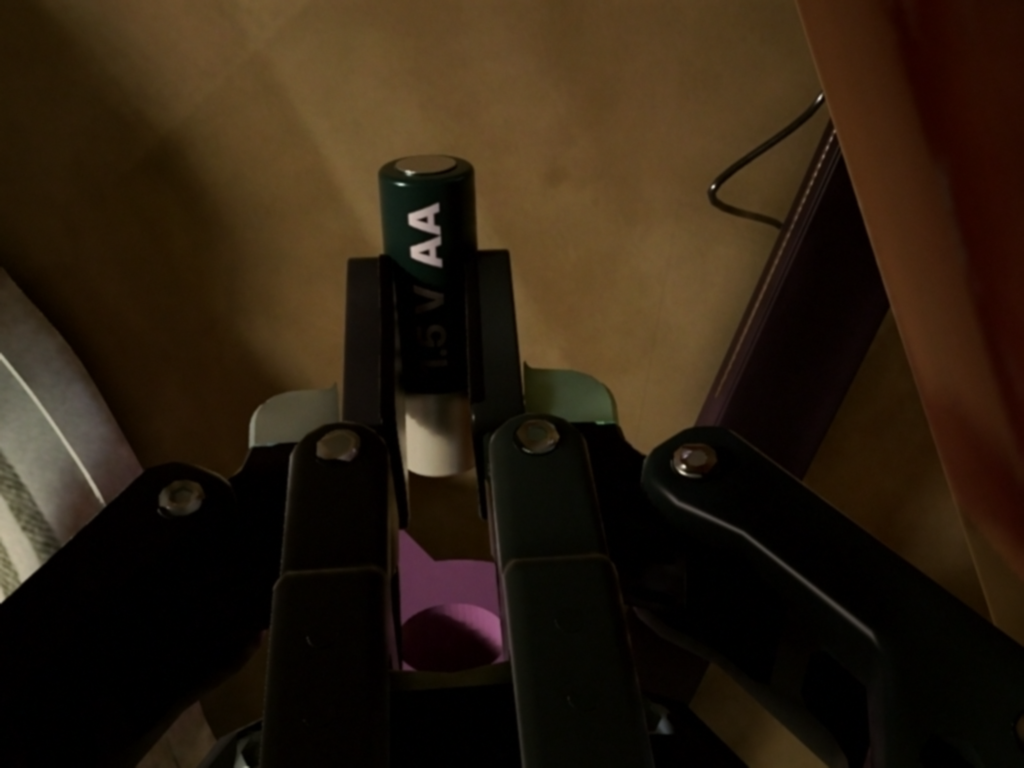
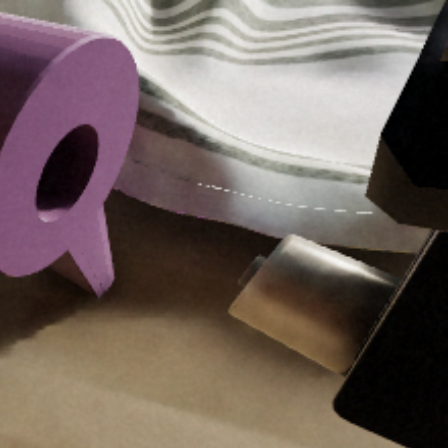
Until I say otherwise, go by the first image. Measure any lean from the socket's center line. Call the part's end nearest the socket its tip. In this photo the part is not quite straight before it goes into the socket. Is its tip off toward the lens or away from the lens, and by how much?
Toward the lens, 2°
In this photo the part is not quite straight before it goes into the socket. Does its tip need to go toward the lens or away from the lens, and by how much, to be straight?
Away from the lens, 2°
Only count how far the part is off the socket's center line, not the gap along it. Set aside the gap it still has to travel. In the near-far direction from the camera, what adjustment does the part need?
Move it nearer the camera.
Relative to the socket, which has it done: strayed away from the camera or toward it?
away
